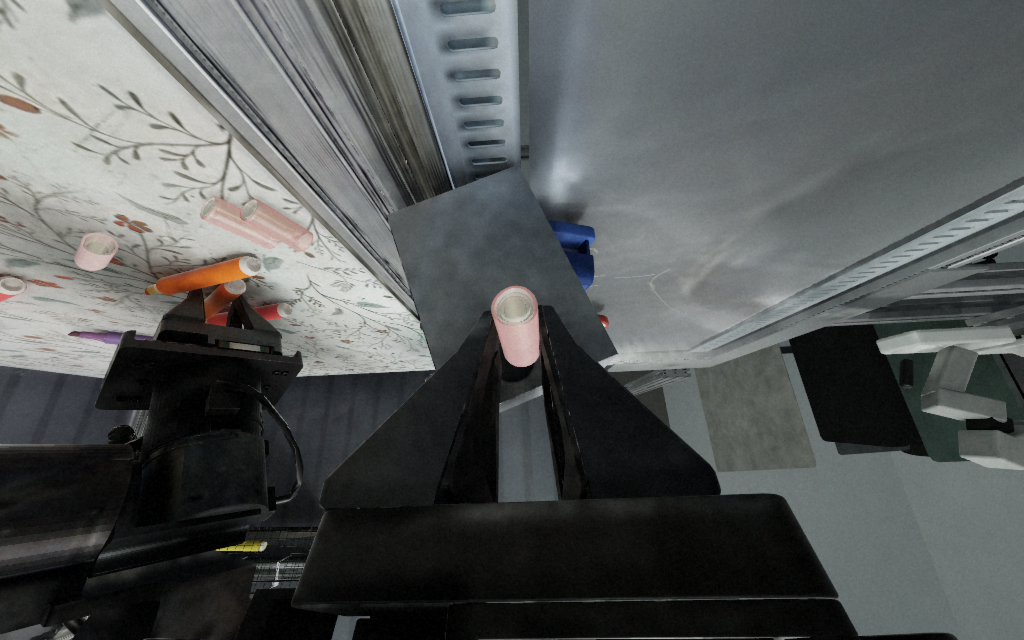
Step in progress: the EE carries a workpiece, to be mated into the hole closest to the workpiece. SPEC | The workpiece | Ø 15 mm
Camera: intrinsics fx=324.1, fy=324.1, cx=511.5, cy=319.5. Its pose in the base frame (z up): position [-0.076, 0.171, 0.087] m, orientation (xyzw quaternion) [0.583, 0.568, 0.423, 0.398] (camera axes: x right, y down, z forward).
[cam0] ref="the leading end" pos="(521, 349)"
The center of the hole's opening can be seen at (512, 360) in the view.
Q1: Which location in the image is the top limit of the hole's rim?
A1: (512, 339)

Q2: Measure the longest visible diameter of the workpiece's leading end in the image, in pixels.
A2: 37

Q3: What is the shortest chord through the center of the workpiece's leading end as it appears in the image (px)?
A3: 34

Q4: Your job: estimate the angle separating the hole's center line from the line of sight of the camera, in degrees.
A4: 13

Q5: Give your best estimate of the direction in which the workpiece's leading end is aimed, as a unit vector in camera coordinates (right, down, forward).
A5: [0.09, 0.48, 0.87]

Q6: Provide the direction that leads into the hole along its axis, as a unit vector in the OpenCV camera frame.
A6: [0.08, 0.32, 0.94]

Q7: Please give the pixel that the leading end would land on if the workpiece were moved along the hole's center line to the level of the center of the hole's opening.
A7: (522, 353)

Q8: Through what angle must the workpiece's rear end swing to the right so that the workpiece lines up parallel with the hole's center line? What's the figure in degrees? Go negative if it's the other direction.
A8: 1

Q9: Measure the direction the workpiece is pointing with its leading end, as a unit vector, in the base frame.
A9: [0.98, 0.09, 0.17]

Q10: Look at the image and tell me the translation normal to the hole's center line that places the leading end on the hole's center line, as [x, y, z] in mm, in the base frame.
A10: [0.4, -4.4, 2.9]

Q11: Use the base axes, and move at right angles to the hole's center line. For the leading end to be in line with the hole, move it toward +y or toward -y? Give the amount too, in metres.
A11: 0.0044 m -y

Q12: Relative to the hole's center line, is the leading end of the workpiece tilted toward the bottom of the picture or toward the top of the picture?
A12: Down

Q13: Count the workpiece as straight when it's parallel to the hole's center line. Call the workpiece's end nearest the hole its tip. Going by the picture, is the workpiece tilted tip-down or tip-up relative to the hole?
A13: tip-down

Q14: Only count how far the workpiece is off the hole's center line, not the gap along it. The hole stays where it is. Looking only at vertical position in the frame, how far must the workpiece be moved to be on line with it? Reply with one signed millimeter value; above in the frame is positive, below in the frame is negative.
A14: -3.0 mm

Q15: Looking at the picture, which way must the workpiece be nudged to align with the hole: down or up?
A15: Down

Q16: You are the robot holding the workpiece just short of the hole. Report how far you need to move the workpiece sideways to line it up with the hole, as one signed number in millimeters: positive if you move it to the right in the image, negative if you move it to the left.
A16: -4.3 mm

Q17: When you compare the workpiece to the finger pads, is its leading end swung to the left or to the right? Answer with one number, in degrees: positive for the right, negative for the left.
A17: 0

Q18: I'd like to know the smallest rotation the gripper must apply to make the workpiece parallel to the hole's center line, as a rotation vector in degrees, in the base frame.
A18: [-1, 10, 0]

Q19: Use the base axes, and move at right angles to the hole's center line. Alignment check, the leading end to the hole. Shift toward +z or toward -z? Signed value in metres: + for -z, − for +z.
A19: -0.0029
